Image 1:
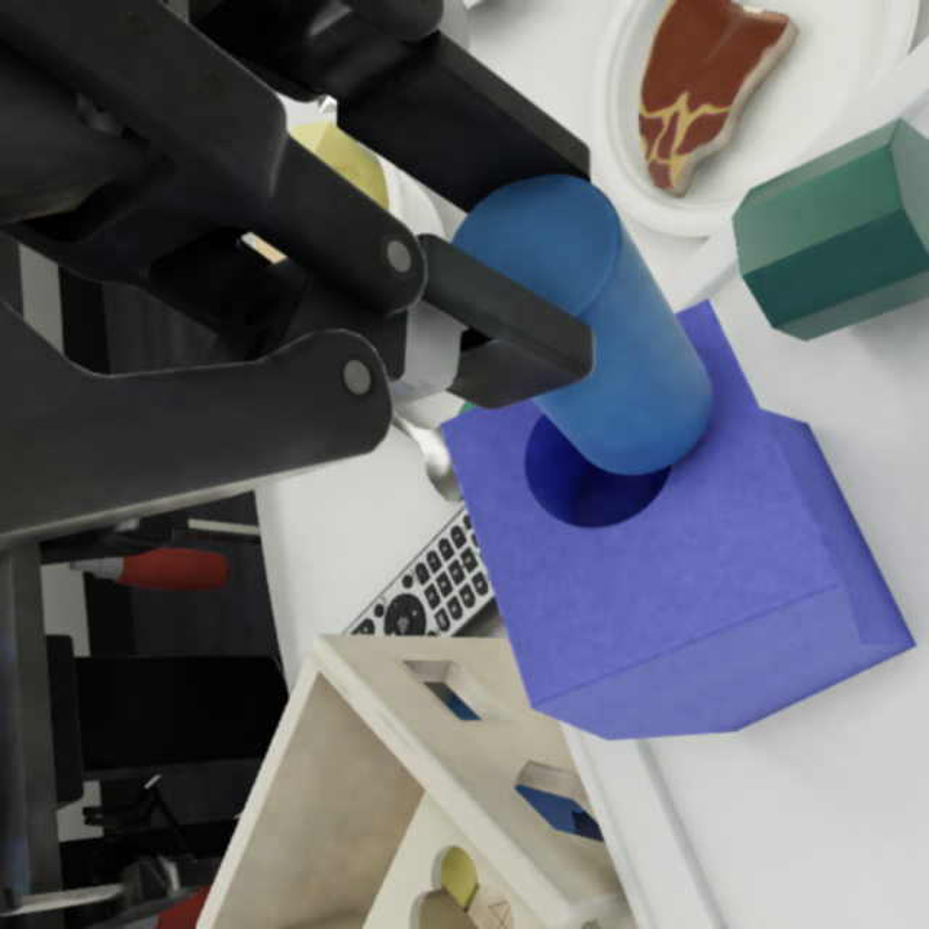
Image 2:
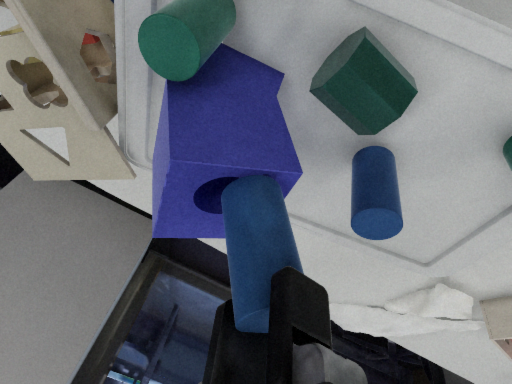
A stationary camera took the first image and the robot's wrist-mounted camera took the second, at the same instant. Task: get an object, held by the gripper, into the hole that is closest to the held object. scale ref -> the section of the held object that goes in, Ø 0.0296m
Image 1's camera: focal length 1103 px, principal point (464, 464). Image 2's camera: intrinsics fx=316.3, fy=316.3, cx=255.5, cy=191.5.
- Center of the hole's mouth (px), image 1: (597, 454)
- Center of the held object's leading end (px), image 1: (639, 406)
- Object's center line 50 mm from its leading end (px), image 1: (552, 284)
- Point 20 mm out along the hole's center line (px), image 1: (569, 418)
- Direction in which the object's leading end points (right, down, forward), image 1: [0.41, 0.35, 0.84]
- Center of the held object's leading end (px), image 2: (251, 194)
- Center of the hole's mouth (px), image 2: (225, 196)
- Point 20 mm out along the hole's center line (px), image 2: (231, 232)
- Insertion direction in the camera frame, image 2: [-0.18, -0.80, 0.57]
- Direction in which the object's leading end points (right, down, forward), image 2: [-0.16, -0.77, 0.62]
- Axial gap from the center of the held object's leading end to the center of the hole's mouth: 1.6 mm
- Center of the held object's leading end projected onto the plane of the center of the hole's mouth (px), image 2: (250, 192)
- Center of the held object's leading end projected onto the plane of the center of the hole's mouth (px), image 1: (641, 409)
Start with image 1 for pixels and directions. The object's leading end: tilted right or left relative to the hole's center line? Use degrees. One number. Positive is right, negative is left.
3
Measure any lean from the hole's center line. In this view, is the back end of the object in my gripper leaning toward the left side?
Yes
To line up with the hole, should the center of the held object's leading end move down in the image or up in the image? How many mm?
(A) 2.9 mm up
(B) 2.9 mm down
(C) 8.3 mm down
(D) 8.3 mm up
C
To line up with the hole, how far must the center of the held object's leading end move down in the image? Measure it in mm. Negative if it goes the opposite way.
8.3
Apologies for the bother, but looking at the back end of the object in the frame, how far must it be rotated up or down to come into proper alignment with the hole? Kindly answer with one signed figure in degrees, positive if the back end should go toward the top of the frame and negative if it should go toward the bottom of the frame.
-2°
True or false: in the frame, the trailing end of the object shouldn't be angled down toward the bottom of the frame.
False
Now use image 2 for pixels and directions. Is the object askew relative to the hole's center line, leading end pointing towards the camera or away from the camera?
Away
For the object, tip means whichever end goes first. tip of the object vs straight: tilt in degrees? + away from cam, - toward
+3°
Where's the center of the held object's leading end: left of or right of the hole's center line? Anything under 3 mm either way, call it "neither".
Right
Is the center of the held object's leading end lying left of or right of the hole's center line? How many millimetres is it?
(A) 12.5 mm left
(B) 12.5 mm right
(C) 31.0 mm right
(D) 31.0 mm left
B
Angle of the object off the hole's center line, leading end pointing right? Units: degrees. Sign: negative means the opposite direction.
1
